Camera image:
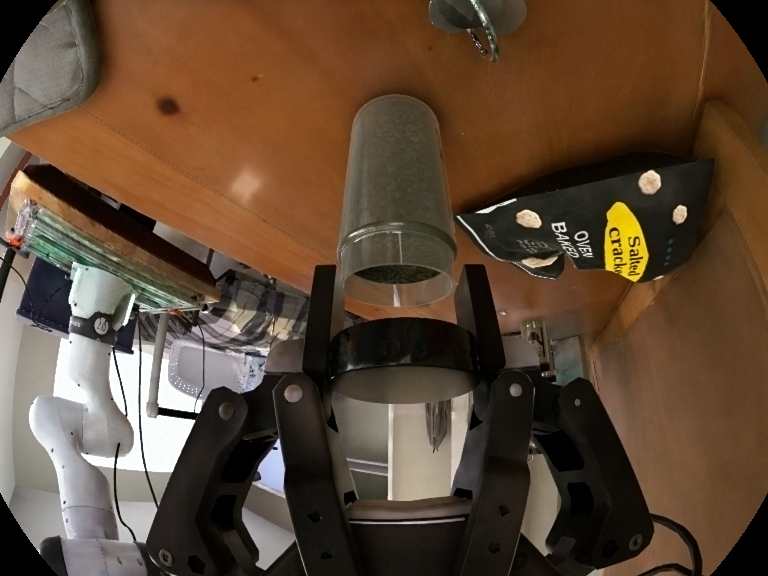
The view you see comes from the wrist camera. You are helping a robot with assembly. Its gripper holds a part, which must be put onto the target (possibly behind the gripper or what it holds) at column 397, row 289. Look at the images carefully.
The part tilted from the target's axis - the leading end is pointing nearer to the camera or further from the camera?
Further
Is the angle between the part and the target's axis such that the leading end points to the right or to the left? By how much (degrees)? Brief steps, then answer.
Leading end at (403, 350)
10 mm back along its center line: (403, 382)
If it were straight, that would be at (403, 383)
The difference has a component of 0.2 px to the right
At about 3.39 px/mm, that's 0.2 / 3.39 = 0.1 mm
Its rear end leans asin(0.1 / 10) = 1° that way, so its leading end points to the left
So: 1 degree left
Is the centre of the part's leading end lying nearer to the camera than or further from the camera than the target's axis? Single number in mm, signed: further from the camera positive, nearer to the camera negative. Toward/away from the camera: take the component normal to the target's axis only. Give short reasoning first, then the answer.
Leading end at (403, 350), target at (397, 289)
Gap along the axis ≈ 22.5 mm
Pushed straight on, it lands at (402, 282)
Its miss has a component of 6.1 px nearer to the camera
Scale that way ≈ 1.14 px/mm
Offset = 6.1 / 1.14 = 5.4 mm
So: -5.4
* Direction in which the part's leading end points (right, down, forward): [0.02, -0.83, 0.56]
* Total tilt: 11 degrees
